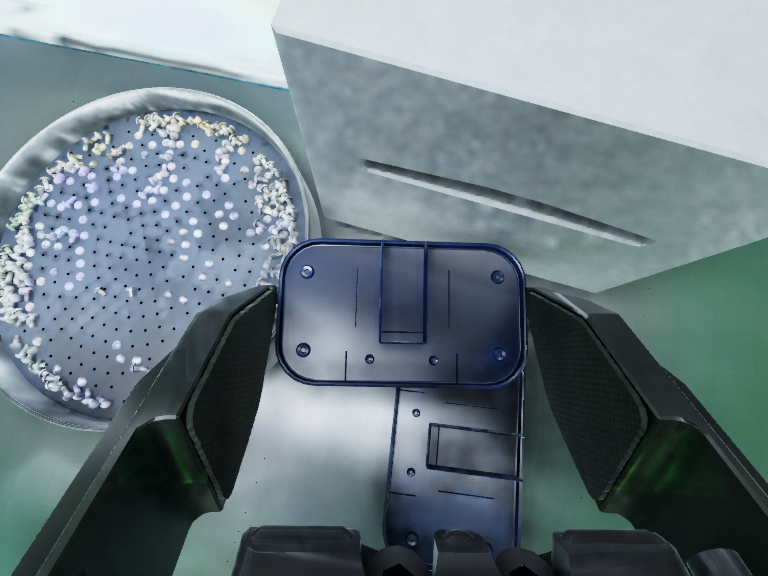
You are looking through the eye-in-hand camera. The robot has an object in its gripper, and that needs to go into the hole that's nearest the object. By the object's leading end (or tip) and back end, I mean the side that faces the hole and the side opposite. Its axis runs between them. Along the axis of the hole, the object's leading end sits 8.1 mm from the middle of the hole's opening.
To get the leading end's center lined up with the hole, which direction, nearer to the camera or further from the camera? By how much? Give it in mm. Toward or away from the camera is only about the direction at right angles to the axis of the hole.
20.0 mm nearer

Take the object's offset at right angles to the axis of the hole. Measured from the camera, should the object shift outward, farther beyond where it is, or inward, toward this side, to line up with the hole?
Inward

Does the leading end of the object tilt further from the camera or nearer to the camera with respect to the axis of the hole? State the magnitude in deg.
6 degrees nearer

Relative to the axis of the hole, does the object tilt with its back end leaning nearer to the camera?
No
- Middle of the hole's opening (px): (505, 201)
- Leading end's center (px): (403, 241)
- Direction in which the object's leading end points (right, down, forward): [0.02, -0.99, 0.13]
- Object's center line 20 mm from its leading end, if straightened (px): (384, 307)
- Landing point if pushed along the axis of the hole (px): (410, 215)
